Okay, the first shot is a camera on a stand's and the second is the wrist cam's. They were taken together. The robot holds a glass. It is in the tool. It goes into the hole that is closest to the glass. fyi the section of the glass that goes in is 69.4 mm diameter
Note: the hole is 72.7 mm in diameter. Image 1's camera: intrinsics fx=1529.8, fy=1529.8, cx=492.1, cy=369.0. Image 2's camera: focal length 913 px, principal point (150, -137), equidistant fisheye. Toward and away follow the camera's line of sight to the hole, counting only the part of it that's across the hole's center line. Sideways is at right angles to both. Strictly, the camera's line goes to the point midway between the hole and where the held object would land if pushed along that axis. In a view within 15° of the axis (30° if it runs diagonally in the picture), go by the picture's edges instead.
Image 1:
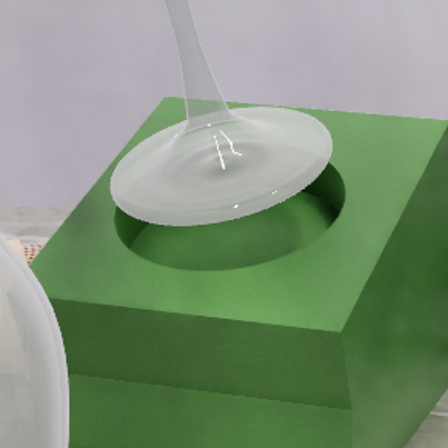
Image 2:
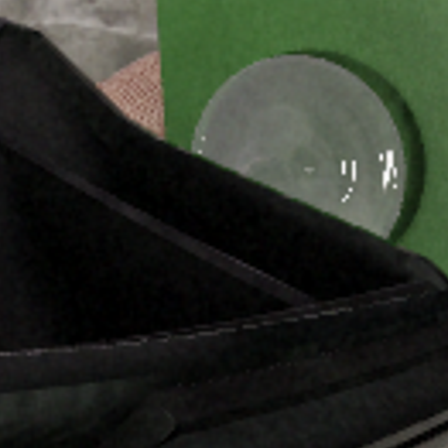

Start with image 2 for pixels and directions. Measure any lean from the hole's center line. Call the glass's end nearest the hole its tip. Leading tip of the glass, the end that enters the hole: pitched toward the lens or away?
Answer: Toward the lens

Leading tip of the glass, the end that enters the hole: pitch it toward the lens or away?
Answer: Away

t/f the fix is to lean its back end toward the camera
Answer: true

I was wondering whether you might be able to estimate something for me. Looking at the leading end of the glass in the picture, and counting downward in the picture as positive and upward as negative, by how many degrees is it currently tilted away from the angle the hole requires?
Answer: +5°

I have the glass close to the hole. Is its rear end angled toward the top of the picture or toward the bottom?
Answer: Top

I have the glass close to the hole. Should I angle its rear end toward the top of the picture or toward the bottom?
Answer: Bottom
